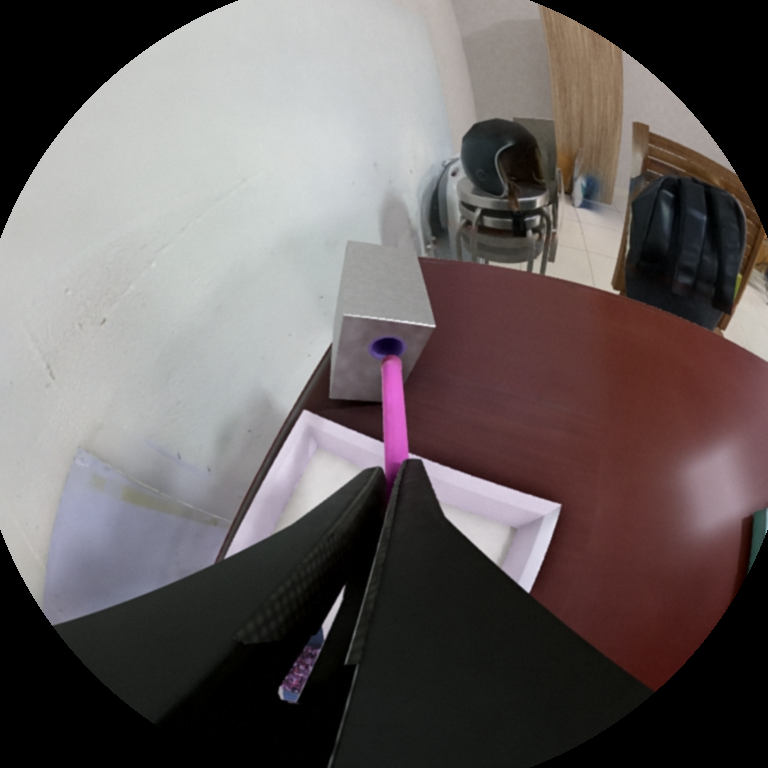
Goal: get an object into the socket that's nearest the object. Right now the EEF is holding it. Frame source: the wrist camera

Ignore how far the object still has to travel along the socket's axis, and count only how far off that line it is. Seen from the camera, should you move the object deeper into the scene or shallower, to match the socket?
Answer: Deeper

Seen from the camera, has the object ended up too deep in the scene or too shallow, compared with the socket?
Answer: Too shallow

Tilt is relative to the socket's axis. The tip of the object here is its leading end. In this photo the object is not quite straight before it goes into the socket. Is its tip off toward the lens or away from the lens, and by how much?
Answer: Away from the lens, 8°

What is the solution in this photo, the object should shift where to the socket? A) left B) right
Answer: A
